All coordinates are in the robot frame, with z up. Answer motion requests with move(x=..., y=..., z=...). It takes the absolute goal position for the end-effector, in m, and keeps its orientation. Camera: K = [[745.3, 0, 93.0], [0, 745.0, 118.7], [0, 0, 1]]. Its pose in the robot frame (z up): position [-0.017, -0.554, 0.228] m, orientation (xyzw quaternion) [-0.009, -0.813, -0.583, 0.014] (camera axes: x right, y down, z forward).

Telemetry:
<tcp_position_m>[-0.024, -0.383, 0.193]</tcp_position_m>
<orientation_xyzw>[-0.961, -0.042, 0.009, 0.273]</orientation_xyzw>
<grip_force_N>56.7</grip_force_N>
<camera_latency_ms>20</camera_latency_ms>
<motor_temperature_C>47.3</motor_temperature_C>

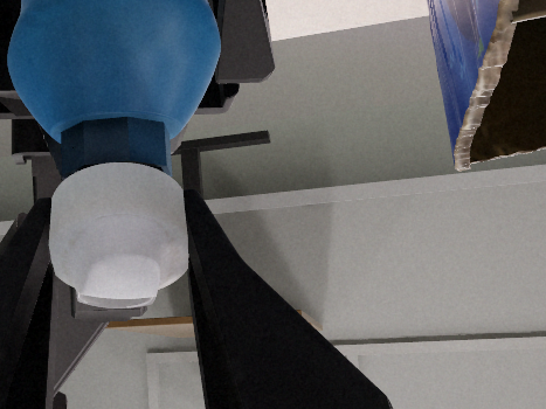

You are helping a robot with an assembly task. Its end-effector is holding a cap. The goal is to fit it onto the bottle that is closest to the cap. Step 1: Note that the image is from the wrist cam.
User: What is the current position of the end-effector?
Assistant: [-0.024, -0.383, 0.193]
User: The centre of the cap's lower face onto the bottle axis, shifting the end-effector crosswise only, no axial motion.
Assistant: move(x=-0.024, y=-0.383, z=0.193)
